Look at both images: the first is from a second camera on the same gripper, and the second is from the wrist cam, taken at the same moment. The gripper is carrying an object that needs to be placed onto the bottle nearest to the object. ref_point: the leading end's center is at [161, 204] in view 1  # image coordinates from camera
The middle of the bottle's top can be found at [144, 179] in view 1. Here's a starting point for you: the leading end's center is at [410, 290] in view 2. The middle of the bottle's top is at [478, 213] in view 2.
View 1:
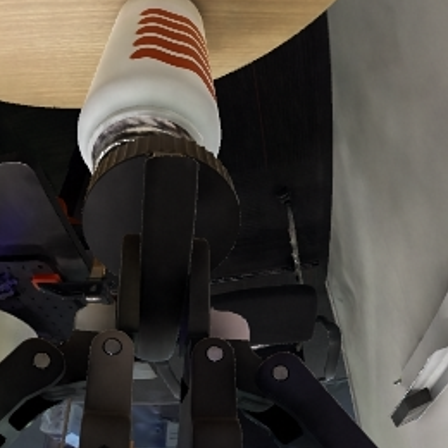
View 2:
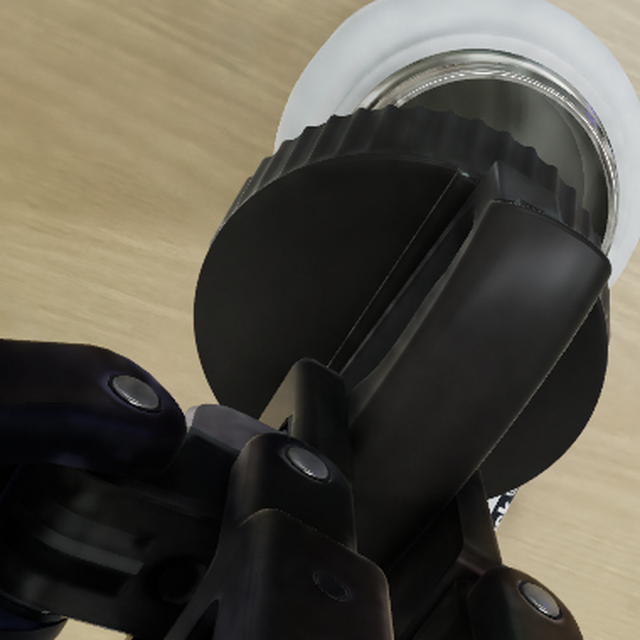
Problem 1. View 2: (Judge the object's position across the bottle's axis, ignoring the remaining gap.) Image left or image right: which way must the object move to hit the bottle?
Image right

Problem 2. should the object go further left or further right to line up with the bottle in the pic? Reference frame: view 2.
further right

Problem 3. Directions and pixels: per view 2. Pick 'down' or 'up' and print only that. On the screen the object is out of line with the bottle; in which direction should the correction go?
up

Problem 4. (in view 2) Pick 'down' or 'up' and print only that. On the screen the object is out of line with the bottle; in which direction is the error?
down

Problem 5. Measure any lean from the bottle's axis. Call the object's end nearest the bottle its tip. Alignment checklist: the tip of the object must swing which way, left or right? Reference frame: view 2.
left

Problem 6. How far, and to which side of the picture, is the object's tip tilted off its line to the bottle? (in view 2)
10° to the right

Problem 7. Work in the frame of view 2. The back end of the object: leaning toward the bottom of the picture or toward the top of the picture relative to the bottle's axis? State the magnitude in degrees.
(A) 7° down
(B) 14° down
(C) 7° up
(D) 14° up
B

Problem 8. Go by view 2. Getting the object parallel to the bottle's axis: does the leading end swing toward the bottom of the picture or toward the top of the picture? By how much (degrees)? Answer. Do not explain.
14° down
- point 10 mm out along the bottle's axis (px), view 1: [143, 192]
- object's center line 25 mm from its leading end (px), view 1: [161, 232]
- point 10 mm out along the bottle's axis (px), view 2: [483, 223]
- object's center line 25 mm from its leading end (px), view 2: [390, 366]
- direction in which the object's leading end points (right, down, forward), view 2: [0.17, -0.53, 0.83]
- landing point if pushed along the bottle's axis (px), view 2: [402, 250]
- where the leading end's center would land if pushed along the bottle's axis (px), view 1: [163, 160]

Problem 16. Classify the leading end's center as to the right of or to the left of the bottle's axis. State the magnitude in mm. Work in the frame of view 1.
9.2 mm right

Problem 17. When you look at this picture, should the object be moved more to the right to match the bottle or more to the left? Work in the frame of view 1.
left
